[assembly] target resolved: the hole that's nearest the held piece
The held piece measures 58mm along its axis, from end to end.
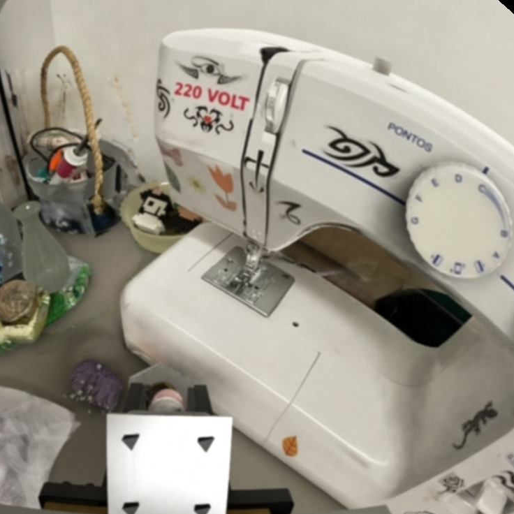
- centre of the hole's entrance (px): [161, 399]
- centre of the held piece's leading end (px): [167, 405]
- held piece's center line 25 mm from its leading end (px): [167, 410]
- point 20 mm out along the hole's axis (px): [165, 401]
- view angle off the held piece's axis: 6°
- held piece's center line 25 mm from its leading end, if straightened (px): [173, 409]
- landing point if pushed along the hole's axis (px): [161, 401]
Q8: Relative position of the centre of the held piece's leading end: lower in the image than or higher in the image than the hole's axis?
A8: lower
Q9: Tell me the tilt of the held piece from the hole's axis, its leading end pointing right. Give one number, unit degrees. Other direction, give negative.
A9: 8
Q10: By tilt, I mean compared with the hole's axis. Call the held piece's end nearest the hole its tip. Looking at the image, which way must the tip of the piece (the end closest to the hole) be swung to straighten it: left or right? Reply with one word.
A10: left
